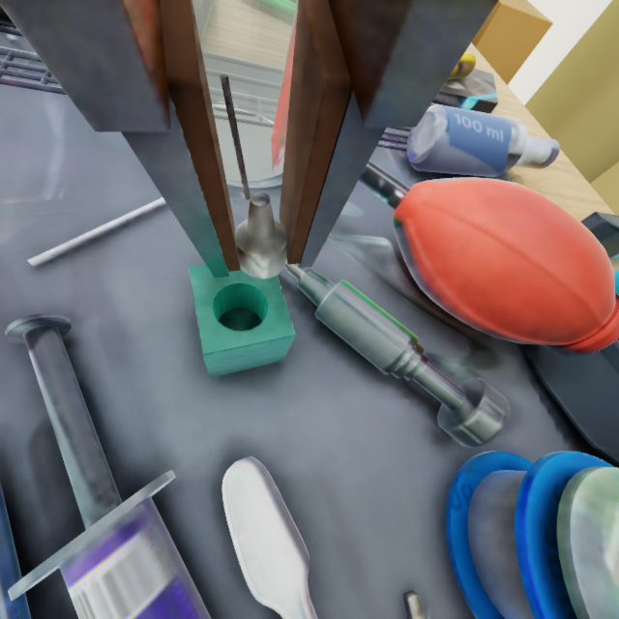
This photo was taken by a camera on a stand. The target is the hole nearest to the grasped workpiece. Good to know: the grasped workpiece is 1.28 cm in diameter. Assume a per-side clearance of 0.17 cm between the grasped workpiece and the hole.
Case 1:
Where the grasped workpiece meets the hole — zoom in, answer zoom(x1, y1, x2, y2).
zoom(80, 80, 390, 390)
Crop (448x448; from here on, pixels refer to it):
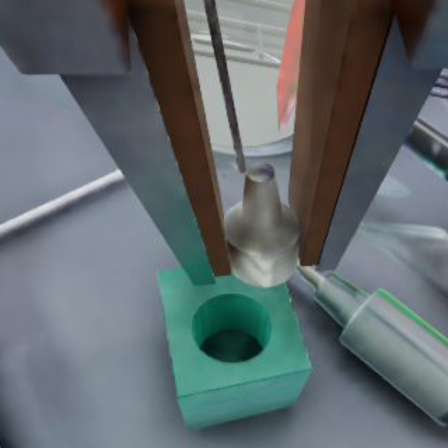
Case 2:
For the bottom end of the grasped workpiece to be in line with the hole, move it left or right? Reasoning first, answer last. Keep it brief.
Lower end at (263, 258), hole at (232, 326)
Gap along the axis ≈ 14.6 mm
Pushed straight in, it lands at (257, 299)
Its miss has a component of 22.3 px right
Scale that way ≈ 4.79 px/mm
Offset = 22.3 / 4.79 = 4.7 mm
Final answer: Left
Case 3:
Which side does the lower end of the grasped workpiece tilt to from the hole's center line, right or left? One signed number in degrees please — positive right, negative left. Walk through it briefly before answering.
Lower end at (263, 258)
30 mm back along its center line: (258, 102)
If it were straight, that would be at (284, 108)
The difference has a component of 26.2 px left
At about 8.48 px/mm, that's 26.2 / 8.48 = 3.1 mm
Its tail end leans asin(3.1 / 30) = 6° that way, so its lower end points right
Final answer: +6
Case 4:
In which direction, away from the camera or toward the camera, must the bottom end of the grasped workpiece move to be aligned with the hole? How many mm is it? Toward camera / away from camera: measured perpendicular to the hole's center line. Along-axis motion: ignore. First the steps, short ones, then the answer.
Lower end at (263, 258), hole at (232, 326)
Gap along the axis ≈ 14.6 mm
Pushed straight in, it lands at (257, 299)
Its miss has a component of 29.7 px away from the camera
Scale that way ≈ 4.06 px/mm
Offset = 29.7 / 4.06 = 7.3 mm
Final answer: 7.3 mm toward
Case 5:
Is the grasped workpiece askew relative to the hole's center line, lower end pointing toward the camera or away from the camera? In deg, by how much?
1° toward
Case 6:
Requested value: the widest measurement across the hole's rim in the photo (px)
80
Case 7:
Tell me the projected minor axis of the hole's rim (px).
69
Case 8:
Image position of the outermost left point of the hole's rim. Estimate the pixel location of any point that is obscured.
(191, 323)
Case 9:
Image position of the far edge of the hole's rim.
(236, 293)
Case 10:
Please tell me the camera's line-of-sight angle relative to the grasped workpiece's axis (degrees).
38
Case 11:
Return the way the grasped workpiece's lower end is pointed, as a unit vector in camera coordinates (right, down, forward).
[-0.13, 0.47, 0.87]
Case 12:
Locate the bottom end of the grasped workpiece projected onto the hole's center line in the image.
(234, 288)
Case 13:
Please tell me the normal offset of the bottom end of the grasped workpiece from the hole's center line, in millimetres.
8.7
